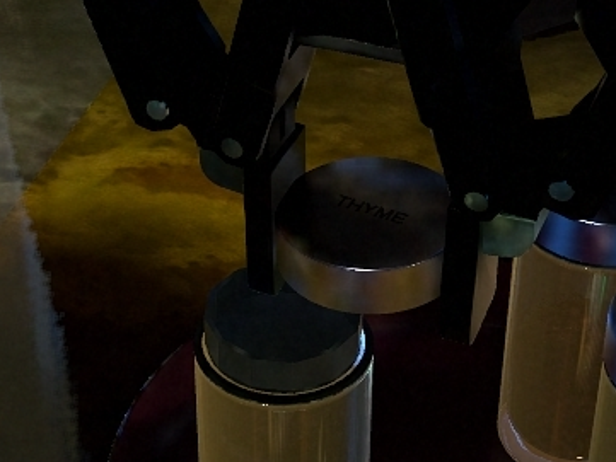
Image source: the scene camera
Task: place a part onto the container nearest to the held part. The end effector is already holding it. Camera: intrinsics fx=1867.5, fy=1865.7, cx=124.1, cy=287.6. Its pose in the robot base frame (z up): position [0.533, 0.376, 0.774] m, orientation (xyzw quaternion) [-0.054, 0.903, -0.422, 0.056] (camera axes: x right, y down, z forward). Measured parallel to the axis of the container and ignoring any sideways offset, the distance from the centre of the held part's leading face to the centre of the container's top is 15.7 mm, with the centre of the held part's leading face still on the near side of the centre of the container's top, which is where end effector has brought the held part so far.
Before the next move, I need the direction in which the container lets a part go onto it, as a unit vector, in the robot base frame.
[0.00, 0.00, -1.00]
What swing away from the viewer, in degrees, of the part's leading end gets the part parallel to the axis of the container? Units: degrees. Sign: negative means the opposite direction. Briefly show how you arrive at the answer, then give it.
If it were straight, the part would be seen about 51° from end-on
It's seen about 51° from end-on
Its tail end leans 51 - 51 = 0°
=> 0
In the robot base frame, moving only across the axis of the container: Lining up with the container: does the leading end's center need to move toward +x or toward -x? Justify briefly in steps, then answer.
Move to the right ≈ -20.1 mm, along [-1.00, -0.05, 0.00]
Move away from the viewer ≈ -1.9 mm, along [0.05, -1.00, 0.00]
x: -20.1 × -1.0 + -1.9 × 0.05 = 20.0 mm
=> +x
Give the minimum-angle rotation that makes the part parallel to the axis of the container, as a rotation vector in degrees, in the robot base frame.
[0, -1, 0]
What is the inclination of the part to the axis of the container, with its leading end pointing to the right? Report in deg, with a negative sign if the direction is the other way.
1
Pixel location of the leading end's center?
(370, 254)
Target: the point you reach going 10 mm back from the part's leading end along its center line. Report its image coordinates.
(370, 219)
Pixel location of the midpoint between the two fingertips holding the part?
(371, 298)
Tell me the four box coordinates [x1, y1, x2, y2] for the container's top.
[205, 260, 361, 362]
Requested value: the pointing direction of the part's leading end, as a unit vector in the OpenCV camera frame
[0.08, 0.77, 0.63]
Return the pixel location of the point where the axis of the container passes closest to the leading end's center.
(282, 257)
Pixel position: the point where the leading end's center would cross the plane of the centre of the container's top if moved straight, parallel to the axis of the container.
(368, 306)
